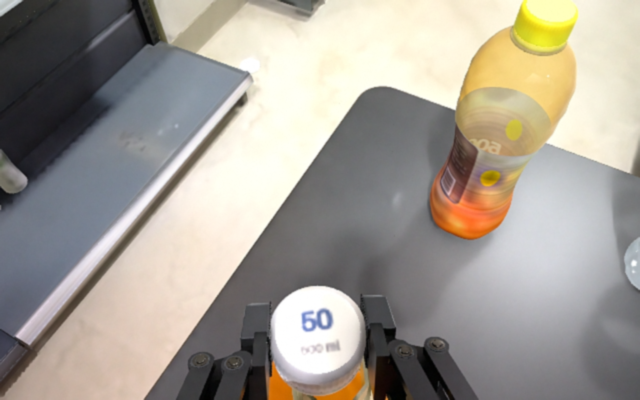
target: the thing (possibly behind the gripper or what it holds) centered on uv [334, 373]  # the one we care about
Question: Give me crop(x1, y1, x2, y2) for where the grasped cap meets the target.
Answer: crop(250, 240, 410, 400)
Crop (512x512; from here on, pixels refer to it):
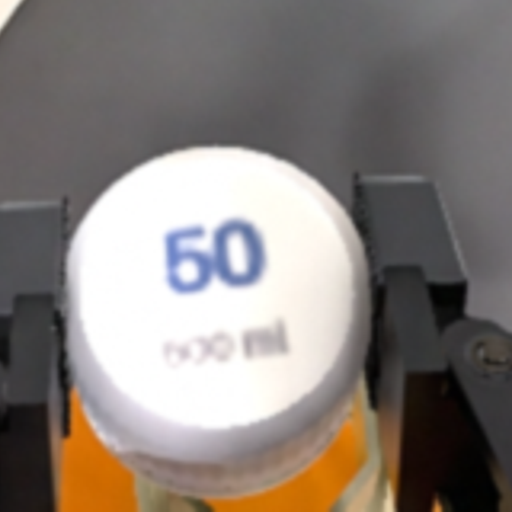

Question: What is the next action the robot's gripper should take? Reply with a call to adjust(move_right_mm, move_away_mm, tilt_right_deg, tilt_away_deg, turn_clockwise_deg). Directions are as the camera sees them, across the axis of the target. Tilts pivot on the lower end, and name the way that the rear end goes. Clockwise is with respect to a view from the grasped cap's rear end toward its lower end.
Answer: adjust(5.6, -5.8, -1, 1, 0)

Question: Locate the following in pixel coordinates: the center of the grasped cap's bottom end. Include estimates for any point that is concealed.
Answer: (217, 346)

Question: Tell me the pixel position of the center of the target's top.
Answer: (269, 426)

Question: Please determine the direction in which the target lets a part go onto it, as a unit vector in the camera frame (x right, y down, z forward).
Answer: [0.02, 0.55, 0.83]

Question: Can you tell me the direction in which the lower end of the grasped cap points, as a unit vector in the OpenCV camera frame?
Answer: [0.00, 0.54, 0.84]

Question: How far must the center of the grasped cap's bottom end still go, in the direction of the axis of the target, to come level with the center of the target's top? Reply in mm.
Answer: Hard to tell when looking along the axis: about 1 to 22 mm. A look from the side would help.

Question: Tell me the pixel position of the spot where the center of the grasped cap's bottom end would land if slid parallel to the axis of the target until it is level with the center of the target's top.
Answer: (219, 377)
